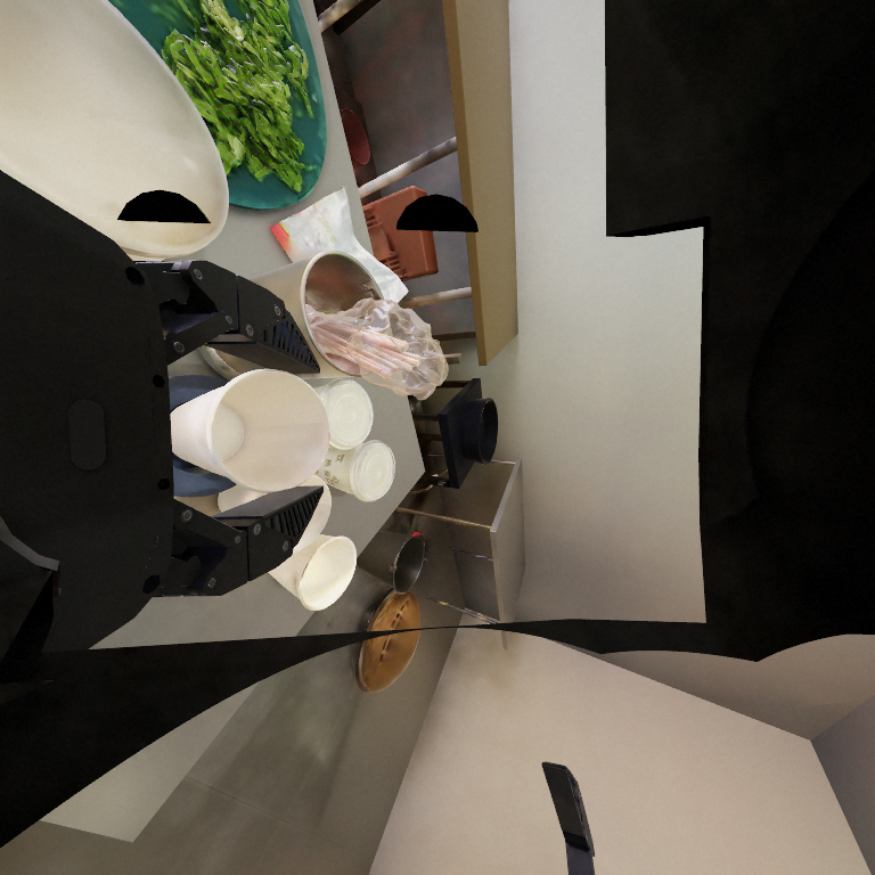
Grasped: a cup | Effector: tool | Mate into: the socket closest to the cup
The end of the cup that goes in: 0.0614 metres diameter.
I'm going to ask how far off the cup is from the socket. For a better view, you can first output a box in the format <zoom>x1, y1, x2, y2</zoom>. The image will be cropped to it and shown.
<zoom>80, 260, 340, 520</zoom>
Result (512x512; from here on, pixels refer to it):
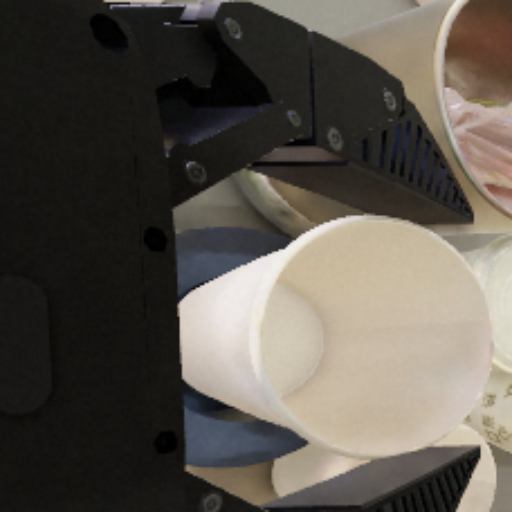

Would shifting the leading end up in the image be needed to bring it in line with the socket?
No

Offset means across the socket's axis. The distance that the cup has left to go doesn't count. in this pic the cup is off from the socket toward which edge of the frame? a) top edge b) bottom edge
a

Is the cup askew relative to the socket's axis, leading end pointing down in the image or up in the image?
Down

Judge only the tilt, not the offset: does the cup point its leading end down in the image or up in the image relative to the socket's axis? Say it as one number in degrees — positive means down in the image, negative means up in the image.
3.9

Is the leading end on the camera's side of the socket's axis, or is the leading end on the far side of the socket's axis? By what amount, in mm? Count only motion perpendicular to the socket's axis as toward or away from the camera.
Camera's side, 5.0 mm
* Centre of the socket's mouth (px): (252, 348)
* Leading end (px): (249, 339)
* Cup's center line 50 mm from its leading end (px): (315, 339)
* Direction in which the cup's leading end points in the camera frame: [-0.89, 0.00, 0.46]
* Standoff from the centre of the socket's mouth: 8.2 mm
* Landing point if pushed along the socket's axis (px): (239, 338)
